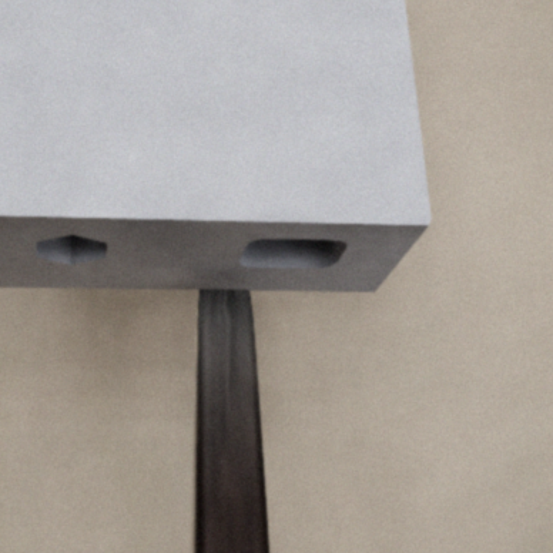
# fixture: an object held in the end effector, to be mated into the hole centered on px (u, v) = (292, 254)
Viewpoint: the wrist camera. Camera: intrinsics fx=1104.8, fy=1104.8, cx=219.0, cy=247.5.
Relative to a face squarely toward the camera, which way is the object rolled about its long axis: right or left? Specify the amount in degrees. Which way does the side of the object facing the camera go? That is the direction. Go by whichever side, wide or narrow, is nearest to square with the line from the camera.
Right, 8°
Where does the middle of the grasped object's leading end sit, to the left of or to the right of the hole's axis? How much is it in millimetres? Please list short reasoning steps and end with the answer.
Leading end at (224, 290), hole at (292, 254)
Gap along the axis ≈ 1.6 mm
Pushed straight in, it lands at (223, 275)
Its miss has a component of 69.8 px left
Scale that way ≈ 9.86 px/mm
Offset = 69.8 / 9.86 = 7.1 mm
Answer: Left, 7.1 mm
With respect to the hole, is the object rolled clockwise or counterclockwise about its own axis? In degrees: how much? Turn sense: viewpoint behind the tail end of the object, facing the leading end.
Counterclockwise, 1°
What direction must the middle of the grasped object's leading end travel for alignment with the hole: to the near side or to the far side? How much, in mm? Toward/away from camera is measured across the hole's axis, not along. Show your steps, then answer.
Leading end at (224, 290), hole at (292, 254)
Gap along the axis ≈ 1.6 mm
Pushed straight in, it lands at (223, 275)
Its miss has a component of 17.5 px to the far side
Scale that way ≈ 3.52 px/mm
Offset = 17.5 / 3.52 = 5.0 mm
Answer: Near side, 5.0 mm
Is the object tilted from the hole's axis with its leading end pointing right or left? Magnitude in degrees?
Right, 1°
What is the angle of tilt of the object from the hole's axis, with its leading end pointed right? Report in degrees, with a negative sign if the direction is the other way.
+1
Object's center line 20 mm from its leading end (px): (228, 487)
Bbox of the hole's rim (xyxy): [236, 238, 351, 268]
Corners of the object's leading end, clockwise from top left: (198, 287), (251, 289), (249, 292), (197, 291)
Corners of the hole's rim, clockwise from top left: (249, 238), (351, 240), (332, 268), (236, 267)
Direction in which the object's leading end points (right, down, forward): [-0.02, -0.94, 0.33]
